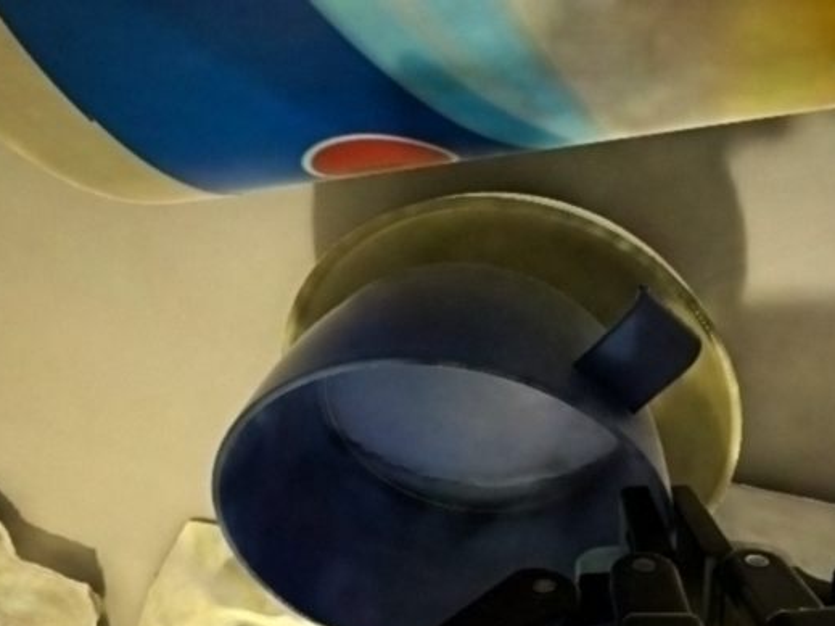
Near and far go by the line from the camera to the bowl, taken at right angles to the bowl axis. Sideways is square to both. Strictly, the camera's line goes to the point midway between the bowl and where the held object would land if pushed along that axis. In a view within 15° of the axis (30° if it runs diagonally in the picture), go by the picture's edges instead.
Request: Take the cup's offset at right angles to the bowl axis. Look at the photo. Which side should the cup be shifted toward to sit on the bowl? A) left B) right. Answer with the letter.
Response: B

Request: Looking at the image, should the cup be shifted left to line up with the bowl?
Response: No

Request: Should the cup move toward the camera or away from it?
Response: away

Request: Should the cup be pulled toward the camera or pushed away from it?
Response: pushed

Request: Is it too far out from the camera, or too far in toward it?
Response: Too far in toward the camera, 10.3 mm.

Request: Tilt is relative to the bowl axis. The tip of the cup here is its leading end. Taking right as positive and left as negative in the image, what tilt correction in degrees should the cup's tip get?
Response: 8°

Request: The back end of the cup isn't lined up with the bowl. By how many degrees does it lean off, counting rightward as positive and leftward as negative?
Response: +8°

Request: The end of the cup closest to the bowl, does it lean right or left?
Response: It leans left.
